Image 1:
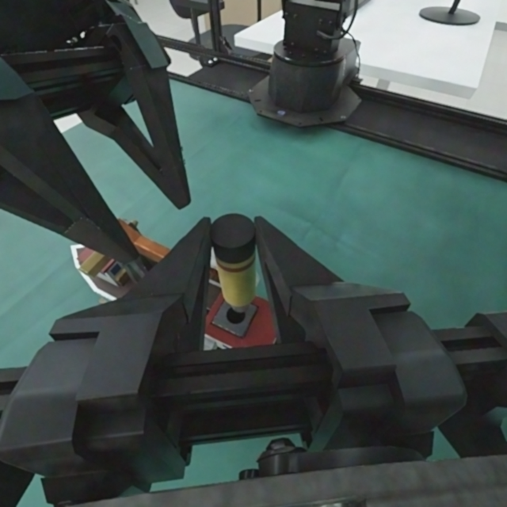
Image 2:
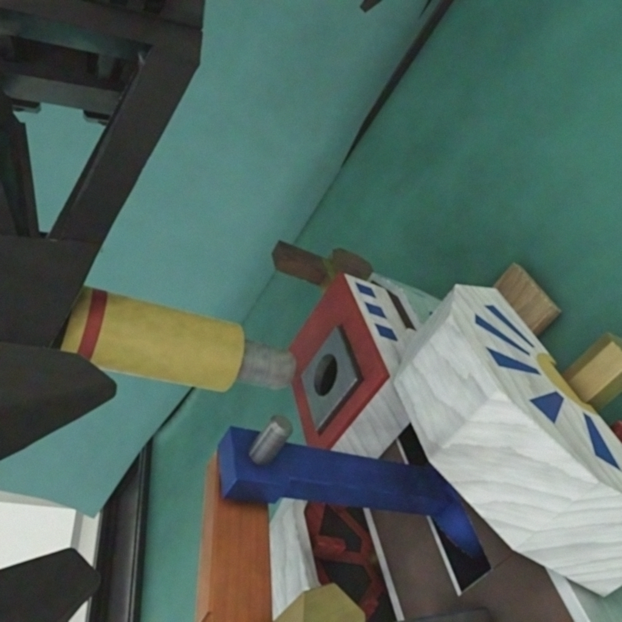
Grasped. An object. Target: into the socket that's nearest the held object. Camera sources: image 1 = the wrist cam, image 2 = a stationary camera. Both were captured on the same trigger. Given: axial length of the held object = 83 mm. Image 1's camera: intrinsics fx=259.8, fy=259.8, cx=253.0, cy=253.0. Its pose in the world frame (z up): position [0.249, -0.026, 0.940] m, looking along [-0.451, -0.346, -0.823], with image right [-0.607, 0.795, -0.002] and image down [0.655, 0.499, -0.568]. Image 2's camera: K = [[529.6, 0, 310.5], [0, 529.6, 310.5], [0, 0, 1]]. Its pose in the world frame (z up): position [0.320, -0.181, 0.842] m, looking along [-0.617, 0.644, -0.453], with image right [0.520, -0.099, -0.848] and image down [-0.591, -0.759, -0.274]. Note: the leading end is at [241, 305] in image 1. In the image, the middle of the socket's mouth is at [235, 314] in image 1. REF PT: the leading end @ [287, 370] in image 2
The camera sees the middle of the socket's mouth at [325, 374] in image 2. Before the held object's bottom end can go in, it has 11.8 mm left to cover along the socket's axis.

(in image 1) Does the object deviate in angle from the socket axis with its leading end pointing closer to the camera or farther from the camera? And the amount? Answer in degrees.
closer, 2°
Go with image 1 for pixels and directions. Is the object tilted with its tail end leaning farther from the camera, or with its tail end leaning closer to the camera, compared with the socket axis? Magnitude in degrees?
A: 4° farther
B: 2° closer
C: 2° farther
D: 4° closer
C
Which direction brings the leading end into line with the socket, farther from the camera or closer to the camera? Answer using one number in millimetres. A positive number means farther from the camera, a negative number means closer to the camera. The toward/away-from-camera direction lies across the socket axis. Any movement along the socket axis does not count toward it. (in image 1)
-2
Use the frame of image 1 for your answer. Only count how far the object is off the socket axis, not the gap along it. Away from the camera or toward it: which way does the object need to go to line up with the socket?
toward
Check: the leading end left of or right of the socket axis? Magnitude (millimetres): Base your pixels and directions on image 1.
right, 5 mm
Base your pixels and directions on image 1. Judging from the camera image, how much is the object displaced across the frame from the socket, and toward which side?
5 mm toward the right
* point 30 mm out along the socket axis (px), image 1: [233, 297]
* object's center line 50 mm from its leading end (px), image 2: [138, 337]
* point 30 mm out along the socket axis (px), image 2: [245, 353]
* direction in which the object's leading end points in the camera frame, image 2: [0.85, 0.24, 0.46]
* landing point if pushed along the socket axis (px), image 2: [317, 377]
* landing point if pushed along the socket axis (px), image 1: [241, 311]
